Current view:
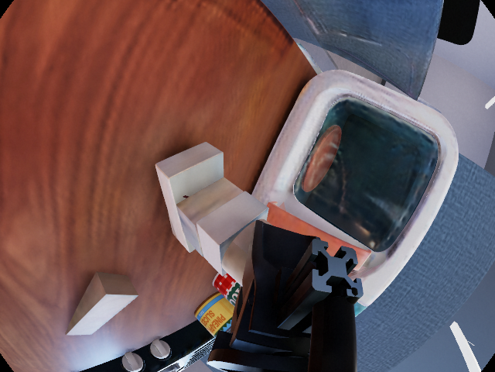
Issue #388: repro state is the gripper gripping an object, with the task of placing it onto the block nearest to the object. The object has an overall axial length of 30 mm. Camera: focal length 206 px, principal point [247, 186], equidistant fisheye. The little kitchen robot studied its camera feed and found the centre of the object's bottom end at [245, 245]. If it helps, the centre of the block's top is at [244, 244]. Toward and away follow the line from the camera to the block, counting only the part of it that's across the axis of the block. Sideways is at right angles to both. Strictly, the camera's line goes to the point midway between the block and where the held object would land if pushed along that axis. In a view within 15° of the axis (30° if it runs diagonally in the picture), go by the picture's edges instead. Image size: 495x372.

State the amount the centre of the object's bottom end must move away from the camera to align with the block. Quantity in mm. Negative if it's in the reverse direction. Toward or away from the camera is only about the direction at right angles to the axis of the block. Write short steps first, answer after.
Leading end at [245, 245], block at [244, 244]
Gap along the axis ≈ 1.1 mm
Pushed straight on, it lands at [243, 243]
Its miss has a component of 1.9 px toward the camera
Scale that way ≈ 0.75 px/mm
Offset = 1.9 / 0.75 = 2.5 mm
So: 2.5
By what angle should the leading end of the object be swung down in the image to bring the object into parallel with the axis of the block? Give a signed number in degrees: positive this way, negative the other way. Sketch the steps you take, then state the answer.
Leading end at [245, 245]
10 mm back along its center line: [261, 258]
If it were straight, that would be at [261, 259]
The difference has a component of 0.4 px up in the image
At about 2.27 px/mm, that's 0.4 / 2.27 = 0.2 mm
Its tail end leans asin(0.2 / 10) = 1° that way, so its leading end points down in the image
So: -1
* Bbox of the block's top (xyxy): [219, 207, 269, 277]
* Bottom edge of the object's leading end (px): [224, 269]
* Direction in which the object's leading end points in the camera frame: [-0.72, -0.49, 0.49]
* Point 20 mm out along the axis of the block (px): [277, 272]
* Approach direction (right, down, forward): [-0.71, -0.50, 0.50]
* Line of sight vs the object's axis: 70°
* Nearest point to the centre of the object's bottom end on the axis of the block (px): [246, 246]
